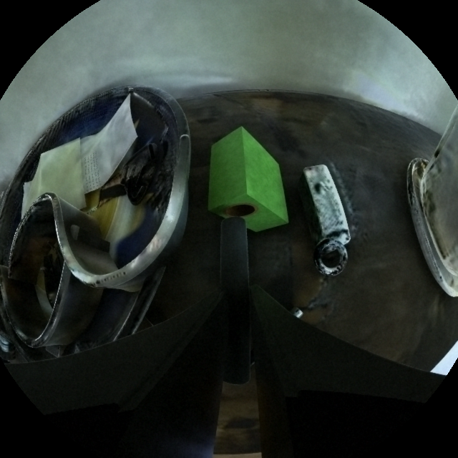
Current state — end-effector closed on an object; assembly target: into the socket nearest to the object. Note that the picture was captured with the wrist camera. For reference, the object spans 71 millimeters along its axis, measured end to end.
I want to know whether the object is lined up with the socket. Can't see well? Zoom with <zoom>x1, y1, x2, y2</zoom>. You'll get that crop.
<zoom>130, 160, 290, 320</zoom>
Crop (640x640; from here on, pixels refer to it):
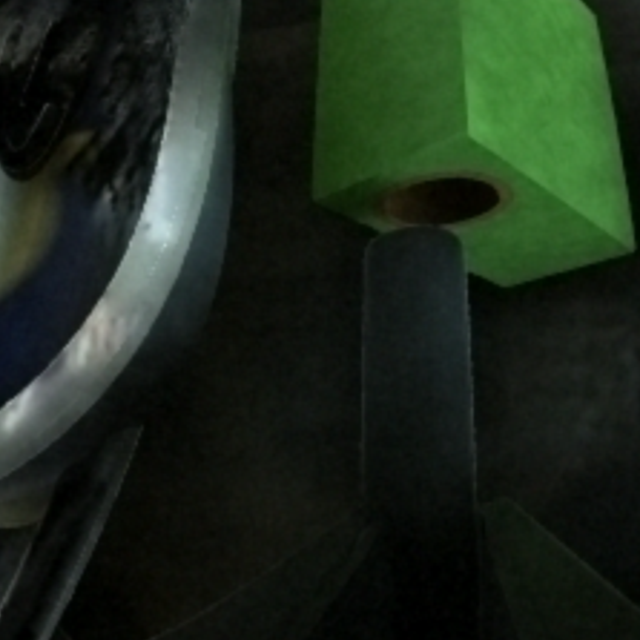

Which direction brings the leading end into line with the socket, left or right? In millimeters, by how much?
3.3 mm right

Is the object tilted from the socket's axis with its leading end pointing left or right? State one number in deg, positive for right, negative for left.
0

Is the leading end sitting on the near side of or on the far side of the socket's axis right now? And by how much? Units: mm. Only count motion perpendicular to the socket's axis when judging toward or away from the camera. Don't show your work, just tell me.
3.2 mm to the near side

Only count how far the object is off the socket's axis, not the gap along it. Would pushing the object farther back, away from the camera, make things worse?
No

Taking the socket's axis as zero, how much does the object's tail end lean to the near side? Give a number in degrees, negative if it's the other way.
0

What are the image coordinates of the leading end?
(414, 238)

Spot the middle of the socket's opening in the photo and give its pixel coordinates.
(442, 203)

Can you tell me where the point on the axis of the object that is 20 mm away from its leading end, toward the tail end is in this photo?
(417, 417)

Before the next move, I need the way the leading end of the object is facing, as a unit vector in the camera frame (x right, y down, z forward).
[-0.01, -0.94, 0.35]

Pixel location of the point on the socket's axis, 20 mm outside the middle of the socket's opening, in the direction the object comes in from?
(447, 368)

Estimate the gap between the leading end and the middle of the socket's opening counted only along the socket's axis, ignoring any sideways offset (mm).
5.8

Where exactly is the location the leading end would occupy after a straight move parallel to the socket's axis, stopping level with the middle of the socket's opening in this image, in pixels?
(413, 191)
